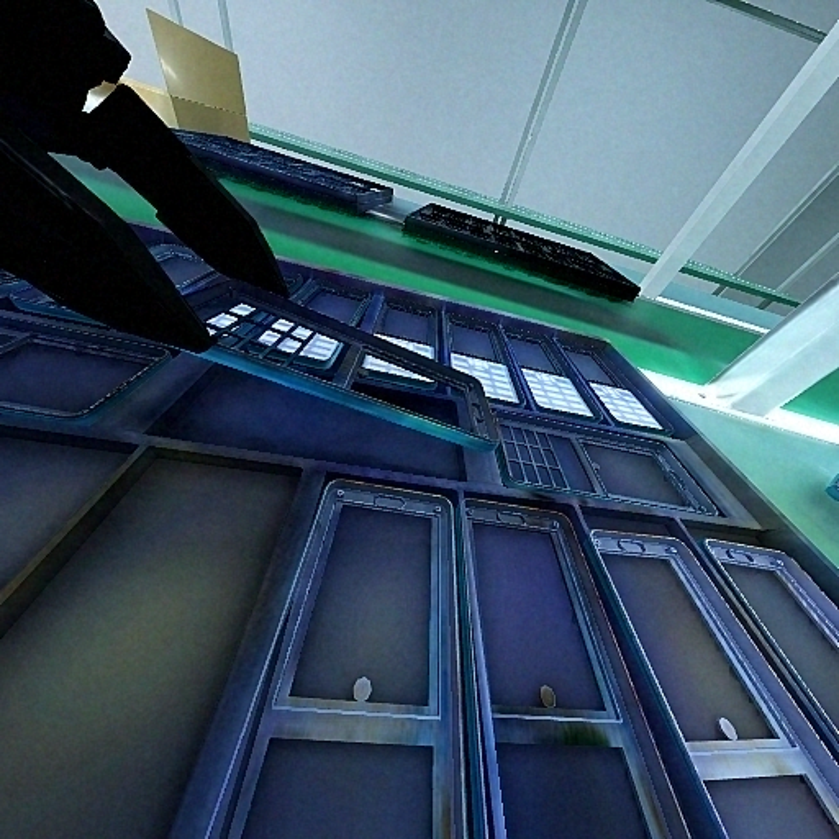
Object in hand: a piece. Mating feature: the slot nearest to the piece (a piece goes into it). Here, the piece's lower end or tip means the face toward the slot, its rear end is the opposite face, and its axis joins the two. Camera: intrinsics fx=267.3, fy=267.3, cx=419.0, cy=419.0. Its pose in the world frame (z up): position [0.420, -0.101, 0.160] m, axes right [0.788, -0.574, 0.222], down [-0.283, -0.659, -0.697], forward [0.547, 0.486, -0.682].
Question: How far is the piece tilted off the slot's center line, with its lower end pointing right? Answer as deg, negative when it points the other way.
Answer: -12
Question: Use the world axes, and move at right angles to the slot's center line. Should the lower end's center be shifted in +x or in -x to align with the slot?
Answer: -x
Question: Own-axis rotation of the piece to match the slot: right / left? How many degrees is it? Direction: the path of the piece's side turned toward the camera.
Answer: right, 1°
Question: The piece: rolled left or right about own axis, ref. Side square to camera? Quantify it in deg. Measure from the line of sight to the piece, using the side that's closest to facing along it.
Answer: left, 2°
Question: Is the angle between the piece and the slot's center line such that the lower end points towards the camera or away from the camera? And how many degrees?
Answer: towards, 4°
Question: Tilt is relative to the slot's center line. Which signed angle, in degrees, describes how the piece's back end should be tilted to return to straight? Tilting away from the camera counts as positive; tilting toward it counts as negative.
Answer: -4°
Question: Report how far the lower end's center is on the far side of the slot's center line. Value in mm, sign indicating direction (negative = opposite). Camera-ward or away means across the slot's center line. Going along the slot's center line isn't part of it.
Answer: -4.3
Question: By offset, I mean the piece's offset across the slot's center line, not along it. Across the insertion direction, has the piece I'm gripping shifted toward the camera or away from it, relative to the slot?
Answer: It has shifted toward the camera.
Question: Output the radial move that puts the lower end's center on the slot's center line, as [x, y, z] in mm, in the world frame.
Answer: [-6.8, 8.1, 0.0]
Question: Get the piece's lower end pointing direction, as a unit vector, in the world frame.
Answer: [-0.21, 0.03, -0.98]
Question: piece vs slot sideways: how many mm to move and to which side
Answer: 9.7 mm, left
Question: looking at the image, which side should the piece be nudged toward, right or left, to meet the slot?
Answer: left
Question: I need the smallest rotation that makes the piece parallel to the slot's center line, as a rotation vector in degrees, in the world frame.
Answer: [-2, -12, 0]
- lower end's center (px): (356,371)
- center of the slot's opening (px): (334,413)
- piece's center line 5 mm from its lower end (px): (359,362)
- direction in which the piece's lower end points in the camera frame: [-0.40, 0.72, 0.57]
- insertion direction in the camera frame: [-0.22, 0.70, 0.68]
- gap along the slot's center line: 30.9 mm
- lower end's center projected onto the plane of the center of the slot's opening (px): (353,420)
